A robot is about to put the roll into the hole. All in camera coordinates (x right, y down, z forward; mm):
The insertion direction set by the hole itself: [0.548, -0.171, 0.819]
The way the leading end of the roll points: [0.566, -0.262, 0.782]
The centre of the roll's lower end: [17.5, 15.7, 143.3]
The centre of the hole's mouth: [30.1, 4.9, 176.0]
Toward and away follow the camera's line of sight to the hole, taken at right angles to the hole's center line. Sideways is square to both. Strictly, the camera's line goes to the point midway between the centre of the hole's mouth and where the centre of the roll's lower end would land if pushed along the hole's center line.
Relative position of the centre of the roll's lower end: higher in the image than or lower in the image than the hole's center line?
lower

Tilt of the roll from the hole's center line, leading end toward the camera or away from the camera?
toward

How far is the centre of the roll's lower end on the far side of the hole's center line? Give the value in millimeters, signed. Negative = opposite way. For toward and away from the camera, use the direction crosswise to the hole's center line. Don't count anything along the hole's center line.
-4.6

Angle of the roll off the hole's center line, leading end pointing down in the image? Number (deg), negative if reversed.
-3.8
